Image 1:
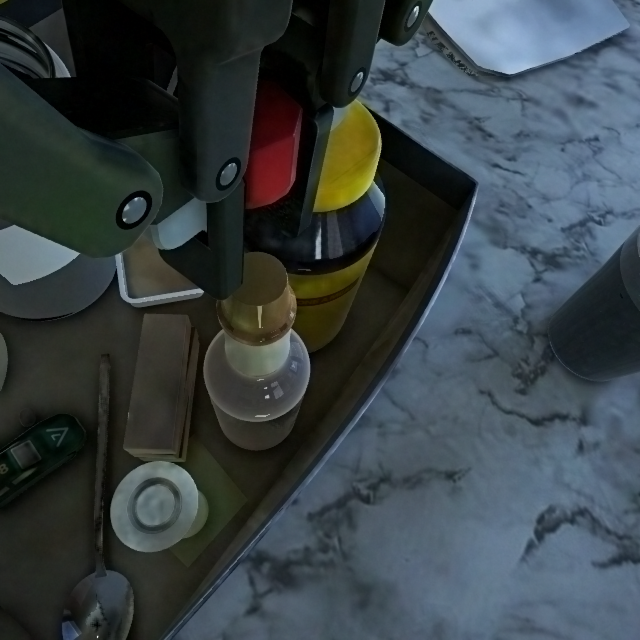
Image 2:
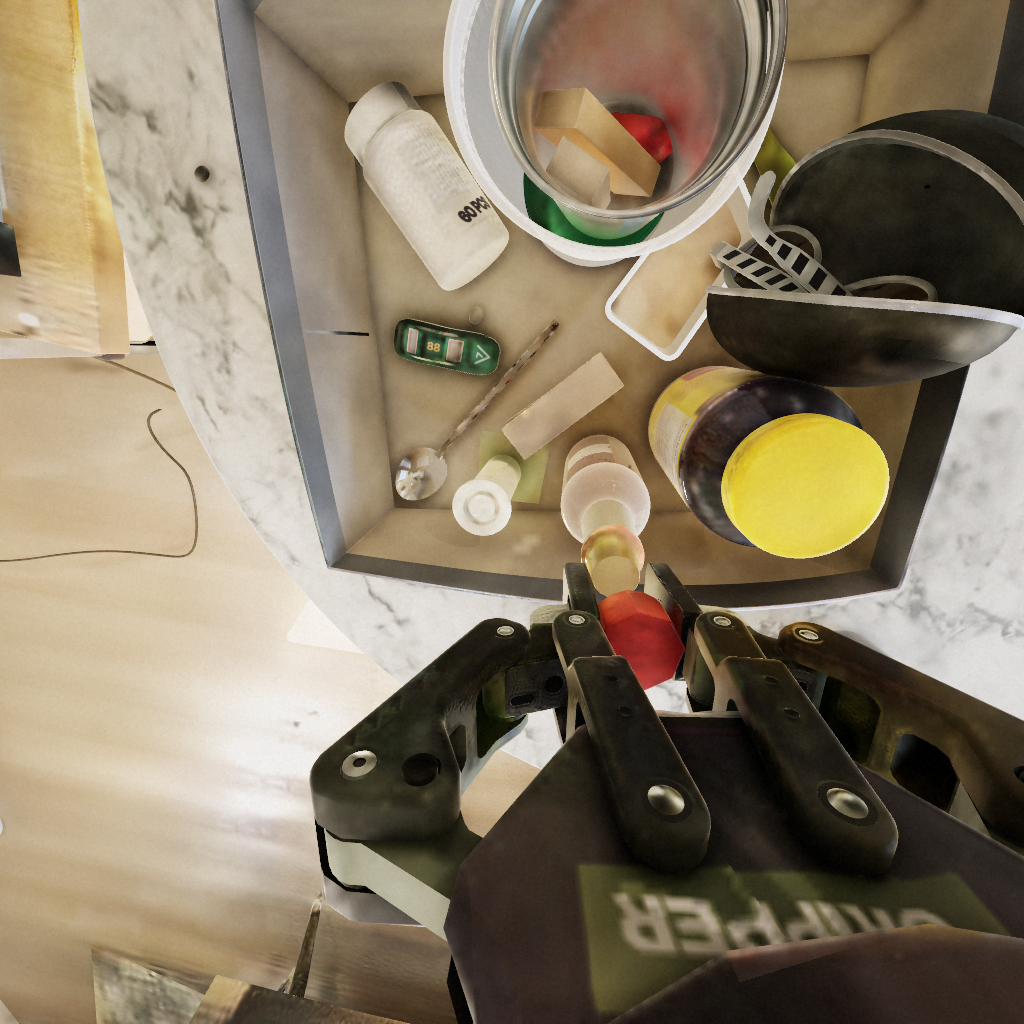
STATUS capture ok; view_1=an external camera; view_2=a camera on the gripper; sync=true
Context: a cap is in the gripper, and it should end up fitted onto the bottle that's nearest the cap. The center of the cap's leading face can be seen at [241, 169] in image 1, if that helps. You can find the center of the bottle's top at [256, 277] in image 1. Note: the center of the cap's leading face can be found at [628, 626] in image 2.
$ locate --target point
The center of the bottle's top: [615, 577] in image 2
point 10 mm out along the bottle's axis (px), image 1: [256, 260]
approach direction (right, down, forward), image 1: [-0.12, 0.40, 0.91]
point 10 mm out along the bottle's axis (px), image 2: [617, 589]
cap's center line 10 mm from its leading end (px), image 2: [636, 644]
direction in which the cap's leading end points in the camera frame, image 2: [0.01, -0.26, 0.97]
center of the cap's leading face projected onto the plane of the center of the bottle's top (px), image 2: [618, 566]
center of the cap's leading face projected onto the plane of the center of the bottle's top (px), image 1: [245, 267]
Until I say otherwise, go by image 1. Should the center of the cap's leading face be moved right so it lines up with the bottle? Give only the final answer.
yes
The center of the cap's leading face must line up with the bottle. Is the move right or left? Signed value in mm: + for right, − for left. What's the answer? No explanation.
3
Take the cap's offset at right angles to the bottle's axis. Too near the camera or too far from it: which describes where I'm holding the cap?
Too far from it.
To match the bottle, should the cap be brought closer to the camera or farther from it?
Closer
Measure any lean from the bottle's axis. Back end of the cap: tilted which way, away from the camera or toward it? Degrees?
Away from the camera, 8°
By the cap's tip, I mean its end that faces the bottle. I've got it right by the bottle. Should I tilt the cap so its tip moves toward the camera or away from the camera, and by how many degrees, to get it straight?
Tip away from the camera, 8°
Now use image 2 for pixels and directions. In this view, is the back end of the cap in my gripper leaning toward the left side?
No
